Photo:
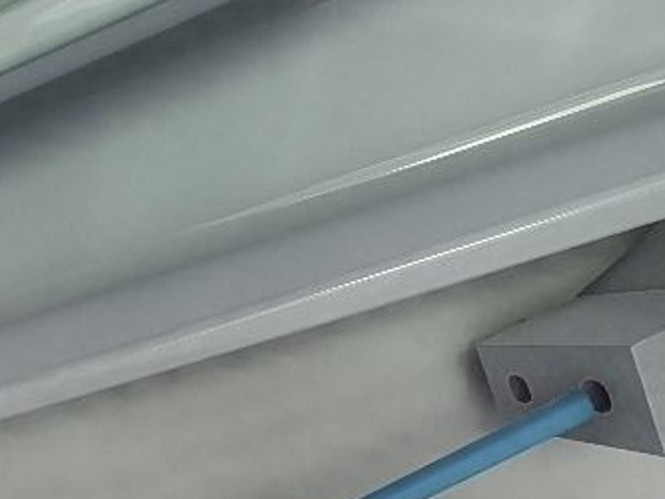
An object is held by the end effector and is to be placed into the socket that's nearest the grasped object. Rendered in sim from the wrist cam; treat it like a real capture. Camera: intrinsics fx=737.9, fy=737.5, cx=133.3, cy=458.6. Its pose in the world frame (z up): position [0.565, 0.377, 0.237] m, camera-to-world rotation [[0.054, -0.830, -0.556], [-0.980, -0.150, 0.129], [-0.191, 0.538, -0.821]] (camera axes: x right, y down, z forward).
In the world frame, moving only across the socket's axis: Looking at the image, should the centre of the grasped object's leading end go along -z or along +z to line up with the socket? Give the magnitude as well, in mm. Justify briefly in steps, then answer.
Move toward the bottom of the picture ≈ -0.3 mm, along [-0.60, -0.58, 0.55]
Move to the far side ≈ 1.9 mm, along [-0.70, 0.04, -0.71]
z: -0.3 × 0.55 + 1.9 × -0.71 = -1.5 mm
Final answer: 1.5 mm -z

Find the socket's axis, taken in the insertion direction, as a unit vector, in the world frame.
[0.39, -0.82, -0.43]

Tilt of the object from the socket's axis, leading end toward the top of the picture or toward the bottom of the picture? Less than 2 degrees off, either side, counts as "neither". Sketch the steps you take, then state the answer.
Leading end at (584, 403)
30 mm back along its center line: (475, 457)
If it were straight, that would be at (474, 456)
The difference has a component of 1.3 px toward the bottom of the picture
At about 4.24 px/mm, that's 1.3 / 4.24 = 0.3 mm
Its rear end leans asin(0.3 / 30) = 1° that way, so its leading end points toward the top of the picture
Final answer: neither

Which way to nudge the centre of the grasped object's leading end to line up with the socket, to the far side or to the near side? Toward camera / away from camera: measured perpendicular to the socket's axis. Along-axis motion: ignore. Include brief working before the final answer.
Leading end at (584, 403), socket at (596, 396)
Gap along the axis ≈ 4.6 mm
Pushed straight in, it lands at (601, 395)
Its miss has a component of 4.9 px to the near side
Scale that way ≈ 2.56 px/mm
Offset = 4.9 / 2.56 = 1.9 mm
Final answer: Far side

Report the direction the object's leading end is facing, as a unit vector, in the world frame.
[0.40, -0.81, -0.43]

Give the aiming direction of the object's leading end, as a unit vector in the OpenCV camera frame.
[0.90, -0.44, 0.03]

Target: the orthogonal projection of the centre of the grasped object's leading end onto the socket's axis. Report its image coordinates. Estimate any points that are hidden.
(579, 404)
